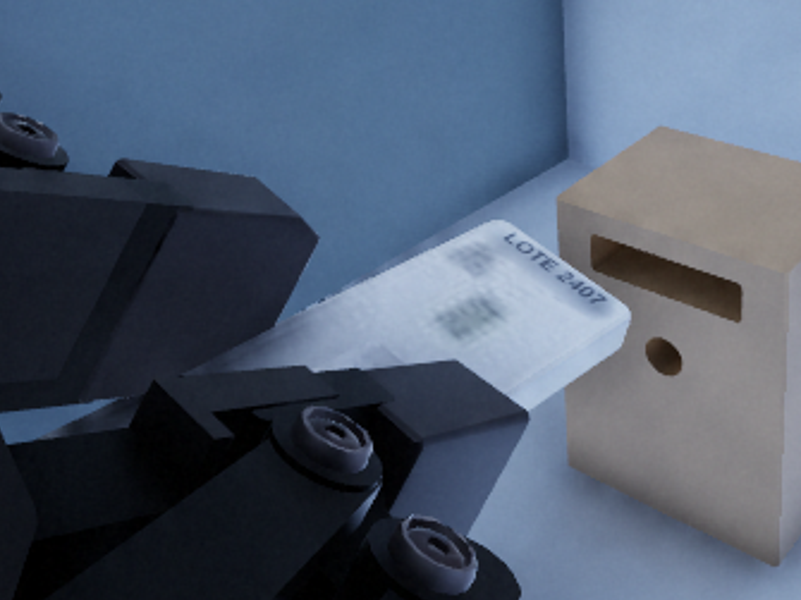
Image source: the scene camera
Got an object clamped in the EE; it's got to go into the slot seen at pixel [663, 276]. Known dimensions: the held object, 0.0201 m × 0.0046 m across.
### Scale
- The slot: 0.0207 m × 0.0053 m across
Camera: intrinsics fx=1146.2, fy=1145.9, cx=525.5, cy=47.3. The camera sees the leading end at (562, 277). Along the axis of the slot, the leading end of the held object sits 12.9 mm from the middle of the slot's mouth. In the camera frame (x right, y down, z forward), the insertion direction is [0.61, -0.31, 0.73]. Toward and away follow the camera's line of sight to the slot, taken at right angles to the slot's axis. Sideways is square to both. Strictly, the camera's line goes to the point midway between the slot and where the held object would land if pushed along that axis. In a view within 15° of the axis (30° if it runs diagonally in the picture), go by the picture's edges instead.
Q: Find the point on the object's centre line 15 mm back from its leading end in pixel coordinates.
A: (470, 330)
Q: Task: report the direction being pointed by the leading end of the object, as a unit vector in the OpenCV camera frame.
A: [0.64, -0.21, 0.74]
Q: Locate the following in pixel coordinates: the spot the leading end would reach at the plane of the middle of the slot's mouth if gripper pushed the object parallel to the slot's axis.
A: (626, 227)
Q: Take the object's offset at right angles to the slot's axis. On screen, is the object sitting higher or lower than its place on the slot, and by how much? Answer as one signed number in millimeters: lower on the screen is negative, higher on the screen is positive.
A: +7.1 mm
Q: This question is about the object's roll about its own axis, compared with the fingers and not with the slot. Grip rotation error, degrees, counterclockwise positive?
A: +2°
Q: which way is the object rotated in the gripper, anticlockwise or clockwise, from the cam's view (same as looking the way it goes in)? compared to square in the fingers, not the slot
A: anticlockwise
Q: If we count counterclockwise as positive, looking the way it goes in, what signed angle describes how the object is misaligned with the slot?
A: -15°
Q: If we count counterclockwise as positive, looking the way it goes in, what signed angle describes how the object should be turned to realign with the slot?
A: 15°
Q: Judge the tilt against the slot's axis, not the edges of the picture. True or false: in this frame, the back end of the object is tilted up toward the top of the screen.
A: True
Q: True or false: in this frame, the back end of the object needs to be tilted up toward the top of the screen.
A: False
